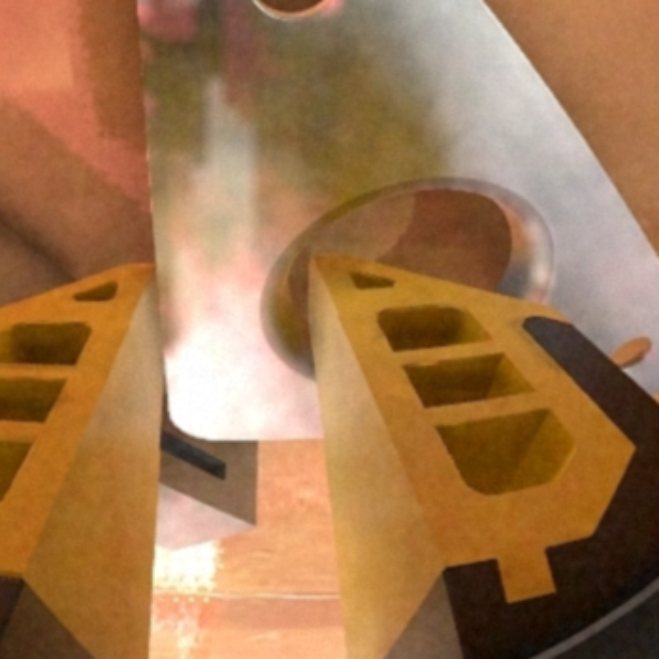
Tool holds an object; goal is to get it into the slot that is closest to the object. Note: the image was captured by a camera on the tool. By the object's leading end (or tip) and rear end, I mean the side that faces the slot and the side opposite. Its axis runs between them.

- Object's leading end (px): [185, 429]
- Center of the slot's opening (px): [162, 439]
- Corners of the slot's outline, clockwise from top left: [93, 389], [226, 462], [225, 481], [88, 409]
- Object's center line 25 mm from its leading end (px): [294, 369]
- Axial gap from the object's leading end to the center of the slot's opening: 11.1 mm
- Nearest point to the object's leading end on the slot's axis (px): [204, 422]
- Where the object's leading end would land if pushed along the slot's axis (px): [143, 446]
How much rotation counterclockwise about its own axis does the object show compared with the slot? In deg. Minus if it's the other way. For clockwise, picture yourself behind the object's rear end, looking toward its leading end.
0
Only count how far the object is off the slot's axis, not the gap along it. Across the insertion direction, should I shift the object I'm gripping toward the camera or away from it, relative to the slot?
I should shift it away from the camera.
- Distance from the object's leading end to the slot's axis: 5.6 mm
